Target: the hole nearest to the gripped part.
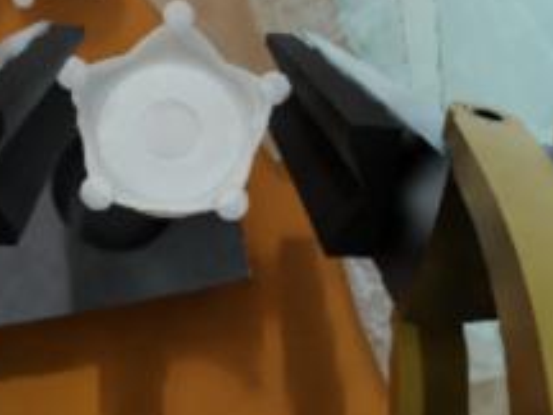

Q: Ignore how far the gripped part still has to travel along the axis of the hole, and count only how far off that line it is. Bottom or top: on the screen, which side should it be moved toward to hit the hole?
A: bottom
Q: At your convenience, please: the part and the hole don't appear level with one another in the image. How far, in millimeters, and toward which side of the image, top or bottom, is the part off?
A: Toward the top, 8 mm
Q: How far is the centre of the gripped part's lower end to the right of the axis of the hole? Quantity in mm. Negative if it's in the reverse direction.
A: +12
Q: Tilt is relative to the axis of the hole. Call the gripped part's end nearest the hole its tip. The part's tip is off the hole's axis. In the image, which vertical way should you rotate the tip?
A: Up
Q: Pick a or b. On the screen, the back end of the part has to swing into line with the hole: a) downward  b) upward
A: a
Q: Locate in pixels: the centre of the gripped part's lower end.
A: (169, 146)
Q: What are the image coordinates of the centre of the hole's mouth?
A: (120, 182)
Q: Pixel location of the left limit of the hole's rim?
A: (50, 180)
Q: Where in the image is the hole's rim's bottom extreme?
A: (119, 252)
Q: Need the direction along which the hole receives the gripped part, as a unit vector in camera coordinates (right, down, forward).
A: [-0.17, 0.12, 0.98]
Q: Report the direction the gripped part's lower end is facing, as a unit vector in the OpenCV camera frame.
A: [-0.01, 0.21, 0.98]
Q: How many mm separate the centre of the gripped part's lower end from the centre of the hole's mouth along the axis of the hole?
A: Hard to tell when looking along the axis: probably 8 to 25 mm. A side view would help.
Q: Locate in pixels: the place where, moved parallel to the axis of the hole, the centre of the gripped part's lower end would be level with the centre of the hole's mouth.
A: (163, 154)
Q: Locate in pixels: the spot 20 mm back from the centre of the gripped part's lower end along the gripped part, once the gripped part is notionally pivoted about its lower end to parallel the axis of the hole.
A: (184, 130)
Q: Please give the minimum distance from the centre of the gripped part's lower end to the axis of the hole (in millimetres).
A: 15
